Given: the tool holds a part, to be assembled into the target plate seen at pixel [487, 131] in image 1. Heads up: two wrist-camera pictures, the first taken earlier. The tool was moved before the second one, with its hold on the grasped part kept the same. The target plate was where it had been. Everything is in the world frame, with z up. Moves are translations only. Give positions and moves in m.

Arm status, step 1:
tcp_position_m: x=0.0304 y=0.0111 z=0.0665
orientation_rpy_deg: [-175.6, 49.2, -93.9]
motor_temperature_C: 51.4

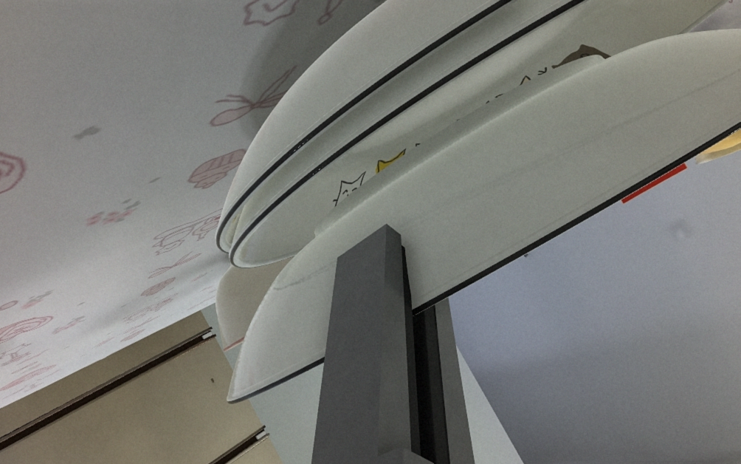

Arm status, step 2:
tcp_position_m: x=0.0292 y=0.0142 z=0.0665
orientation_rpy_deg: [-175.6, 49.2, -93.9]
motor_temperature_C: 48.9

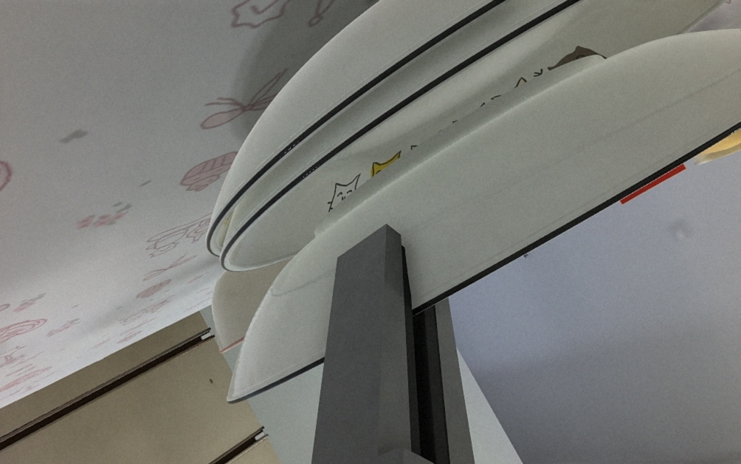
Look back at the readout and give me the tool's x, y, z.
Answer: x=0.0292 y=0.0142 z=0.0665

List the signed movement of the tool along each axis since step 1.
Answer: x=-0.0012 y=0.0031 z=0.0000

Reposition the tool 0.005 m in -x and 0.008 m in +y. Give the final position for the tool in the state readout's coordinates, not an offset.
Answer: x=0.0242 y=0.0222 z=0.0665
